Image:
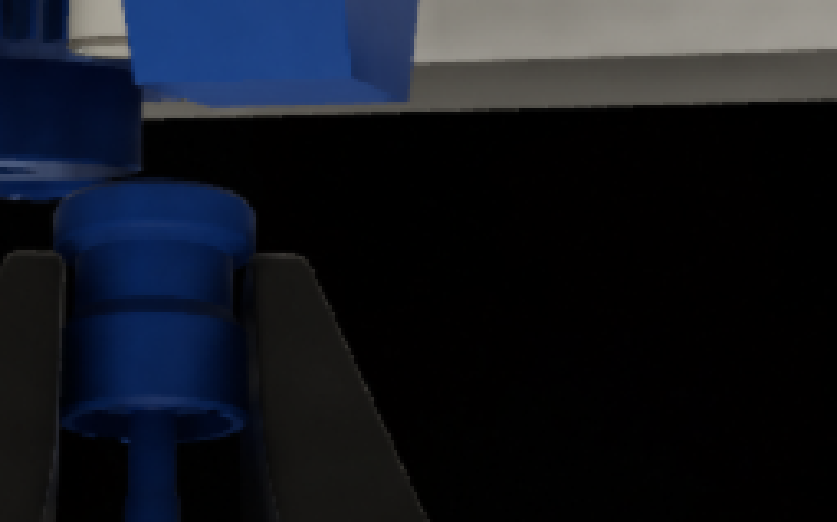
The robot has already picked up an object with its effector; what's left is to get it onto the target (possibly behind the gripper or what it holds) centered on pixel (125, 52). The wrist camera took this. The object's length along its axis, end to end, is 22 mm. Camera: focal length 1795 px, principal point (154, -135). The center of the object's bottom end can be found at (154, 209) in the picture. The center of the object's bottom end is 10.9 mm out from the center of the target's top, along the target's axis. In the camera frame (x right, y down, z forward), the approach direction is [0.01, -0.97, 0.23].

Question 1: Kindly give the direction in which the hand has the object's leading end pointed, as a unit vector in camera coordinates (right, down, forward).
[0.01, -0.87, 0.48]
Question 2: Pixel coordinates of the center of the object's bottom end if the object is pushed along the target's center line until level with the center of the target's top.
(156, 58)
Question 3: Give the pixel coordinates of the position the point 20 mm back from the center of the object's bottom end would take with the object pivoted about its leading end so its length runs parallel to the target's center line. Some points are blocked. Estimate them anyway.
(150, 501)
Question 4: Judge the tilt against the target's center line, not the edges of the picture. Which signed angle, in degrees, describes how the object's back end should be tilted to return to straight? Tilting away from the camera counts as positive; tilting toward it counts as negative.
+15.4°
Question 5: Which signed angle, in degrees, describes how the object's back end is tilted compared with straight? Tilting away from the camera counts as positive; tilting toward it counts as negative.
-15.4°
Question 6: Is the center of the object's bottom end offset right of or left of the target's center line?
right
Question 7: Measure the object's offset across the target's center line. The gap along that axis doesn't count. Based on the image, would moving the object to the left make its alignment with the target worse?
No
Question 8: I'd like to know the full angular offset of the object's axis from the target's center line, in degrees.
15.4°
